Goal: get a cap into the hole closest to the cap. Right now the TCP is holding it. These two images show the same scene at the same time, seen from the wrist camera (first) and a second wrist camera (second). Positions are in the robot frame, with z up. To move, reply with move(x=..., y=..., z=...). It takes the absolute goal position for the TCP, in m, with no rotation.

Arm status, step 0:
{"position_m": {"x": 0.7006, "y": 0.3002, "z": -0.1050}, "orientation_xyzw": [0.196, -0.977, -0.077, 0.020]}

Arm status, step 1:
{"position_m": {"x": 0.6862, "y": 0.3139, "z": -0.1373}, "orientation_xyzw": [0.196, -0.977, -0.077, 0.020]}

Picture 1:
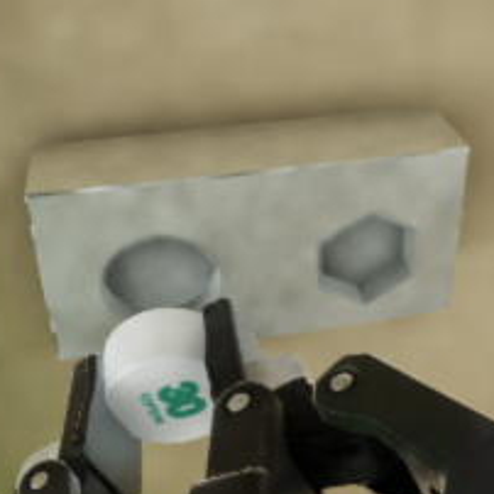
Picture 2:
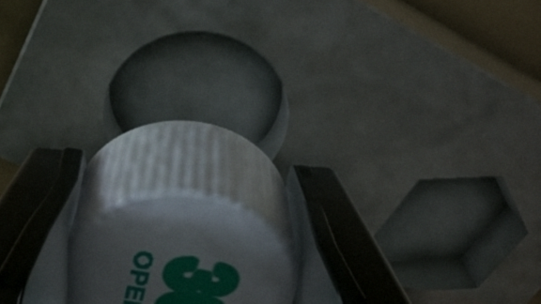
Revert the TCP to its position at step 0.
move(x=0.7006, y=0.3002, z=-0.1050)
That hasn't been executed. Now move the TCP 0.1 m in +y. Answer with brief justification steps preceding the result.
Now at {"x": 0.6862, "y": 0.3139, "z": -0.1373}
Move by {"x": 0.0000, "y": 0.1000, "z": 0.0000}
x: 0.6862 + 0.0000 = 0.6862
y: 0.3139 + 0.1000 = 0.4139
z: -0.1373 + 0.0000 = -0.1373
So: move(x=0.6862, y=0.4139, z=-0.1373)
